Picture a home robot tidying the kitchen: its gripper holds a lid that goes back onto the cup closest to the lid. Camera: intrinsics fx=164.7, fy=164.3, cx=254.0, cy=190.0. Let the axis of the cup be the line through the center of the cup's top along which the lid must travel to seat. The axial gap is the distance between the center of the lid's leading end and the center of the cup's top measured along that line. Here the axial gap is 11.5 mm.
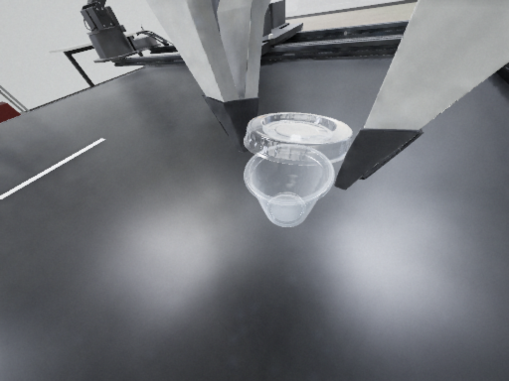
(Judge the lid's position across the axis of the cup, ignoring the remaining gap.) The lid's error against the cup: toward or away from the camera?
Away
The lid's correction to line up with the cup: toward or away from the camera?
Toward
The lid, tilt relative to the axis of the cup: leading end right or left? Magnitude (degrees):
6° left
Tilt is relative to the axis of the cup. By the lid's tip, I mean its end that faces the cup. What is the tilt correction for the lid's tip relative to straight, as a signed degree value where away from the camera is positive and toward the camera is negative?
+12°
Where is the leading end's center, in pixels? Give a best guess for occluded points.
[294, 140]
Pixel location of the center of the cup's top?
[287, 168]
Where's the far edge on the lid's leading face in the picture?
[294, 125]
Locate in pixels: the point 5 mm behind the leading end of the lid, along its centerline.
[296, 129]
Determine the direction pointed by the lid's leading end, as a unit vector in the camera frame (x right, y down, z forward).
[-0.01, 0.79, 0.62]
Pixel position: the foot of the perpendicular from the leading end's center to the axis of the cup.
[287, 149]
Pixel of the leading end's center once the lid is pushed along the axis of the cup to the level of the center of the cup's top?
[293, 160]
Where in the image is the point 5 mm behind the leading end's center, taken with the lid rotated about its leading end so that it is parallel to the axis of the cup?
[295, 130]
